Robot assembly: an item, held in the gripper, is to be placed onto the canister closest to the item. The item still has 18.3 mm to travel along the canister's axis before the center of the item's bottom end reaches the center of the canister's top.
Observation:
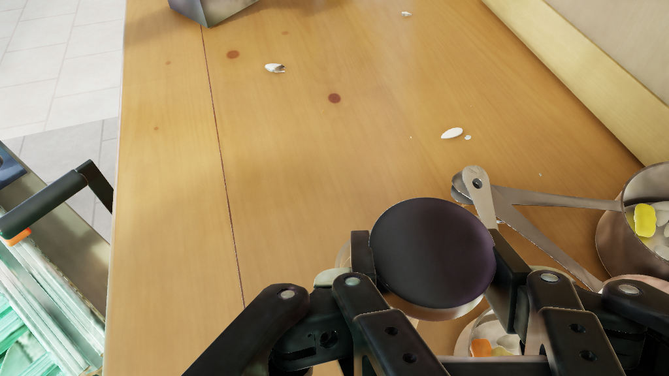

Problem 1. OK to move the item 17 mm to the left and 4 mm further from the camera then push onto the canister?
Yes. It's already straight, so go ahead.
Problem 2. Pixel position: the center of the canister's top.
(380, 267)
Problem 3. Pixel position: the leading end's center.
(427, 263)
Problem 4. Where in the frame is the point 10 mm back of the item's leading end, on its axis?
(431, 249)
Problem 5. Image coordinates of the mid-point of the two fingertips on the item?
(421, 251)
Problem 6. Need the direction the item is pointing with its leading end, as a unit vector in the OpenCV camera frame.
[0.04, 0.61, 0.79]
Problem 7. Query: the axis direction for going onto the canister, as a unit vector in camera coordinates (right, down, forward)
[0.04, 0.62, 0.78]
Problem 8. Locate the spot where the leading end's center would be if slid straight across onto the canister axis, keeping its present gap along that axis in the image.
(382, 245)
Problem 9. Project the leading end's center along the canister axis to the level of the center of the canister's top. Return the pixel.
(421, 285)
